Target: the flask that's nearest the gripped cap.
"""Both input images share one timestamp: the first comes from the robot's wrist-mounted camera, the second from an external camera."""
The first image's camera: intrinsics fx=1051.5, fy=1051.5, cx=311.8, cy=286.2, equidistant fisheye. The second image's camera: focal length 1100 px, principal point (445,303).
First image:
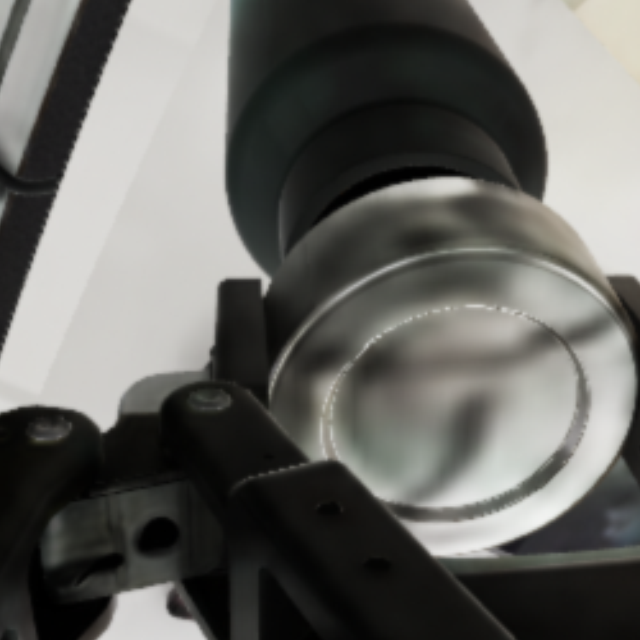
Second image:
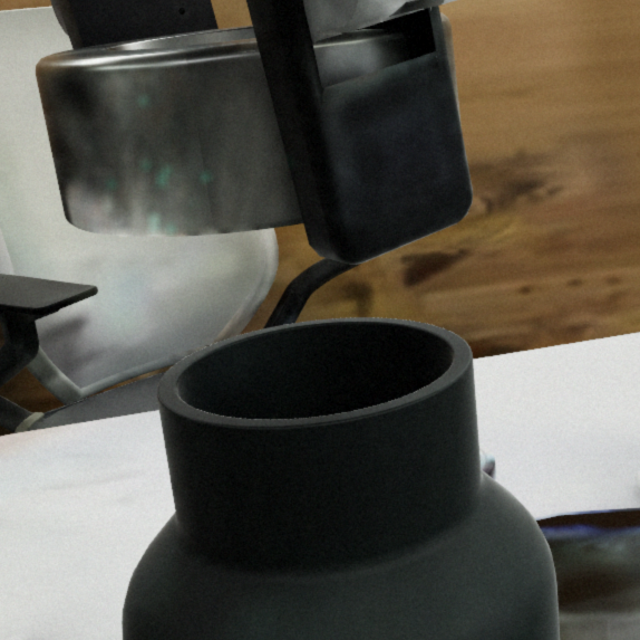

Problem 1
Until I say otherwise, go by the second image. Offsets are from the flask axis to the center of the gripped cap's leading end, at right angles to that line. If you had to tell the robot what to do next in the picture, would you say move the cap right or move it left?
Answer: I'd say move it right.
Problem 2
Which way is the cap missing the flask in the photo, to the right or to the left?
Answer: It's missing it to the left.
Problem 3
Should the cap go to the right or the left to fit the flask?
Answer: It should go to the right.
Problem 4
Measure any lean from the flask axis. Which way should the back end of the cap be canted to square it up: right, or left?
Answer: It should be canted right.
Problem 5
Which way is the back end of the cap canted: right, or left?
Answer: It's canted left.
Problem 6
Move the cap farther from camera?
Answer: Yes
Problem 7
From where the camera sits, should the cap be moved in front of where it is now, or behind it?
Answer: behind
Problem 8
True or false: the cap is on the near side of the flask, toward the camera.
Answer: True
